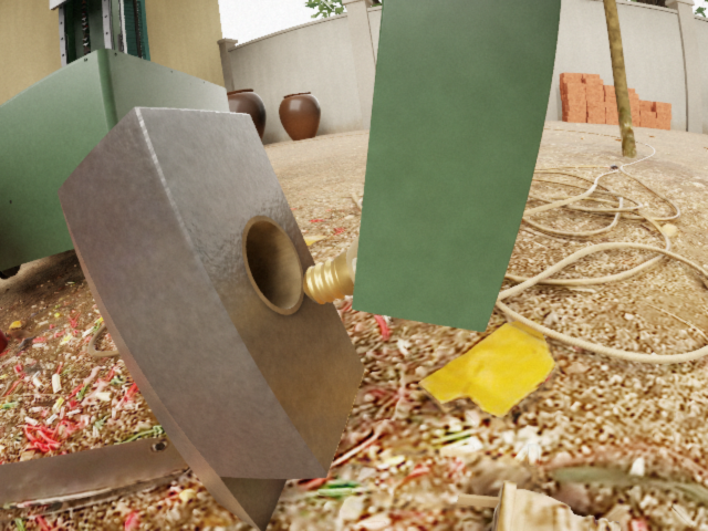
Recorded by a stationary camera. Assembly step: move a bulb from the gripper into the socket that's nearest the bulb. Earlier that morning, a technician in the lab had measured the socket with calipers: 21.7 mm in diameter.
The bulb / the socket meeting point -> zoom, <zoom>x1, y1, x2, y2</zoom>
<zoom>160, 190, 430, 460</zoom>
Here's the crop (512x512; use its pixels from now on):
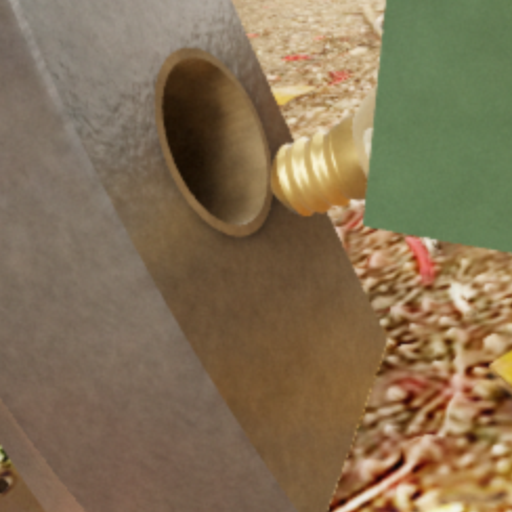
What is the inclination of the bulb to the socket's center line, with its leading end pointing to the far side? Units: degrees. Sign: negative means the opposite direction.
+2
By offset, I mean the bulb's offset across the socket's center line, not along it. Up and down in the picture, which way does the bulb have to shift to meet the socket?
Up
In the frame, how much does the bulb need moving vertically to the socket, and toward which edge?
8 mm, toward the top edge
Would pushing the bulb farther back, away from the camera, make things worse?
Yes
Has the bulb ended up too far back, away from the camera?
Yes
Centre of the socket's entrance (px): (219, 139)
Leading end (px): (277, 186)
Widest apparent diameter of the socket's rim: 176 px
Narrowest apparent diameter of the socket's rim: 90 px
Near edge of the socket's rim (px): (170, 152)
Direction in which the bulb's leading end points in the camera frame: [-0.88, 0.31, 0.35]
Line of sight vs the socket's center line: 59°
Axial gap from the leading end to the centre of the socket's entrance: 0.5 cm
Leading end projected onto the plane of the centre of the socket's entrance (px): (245, 197)
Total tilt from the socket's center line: 2°
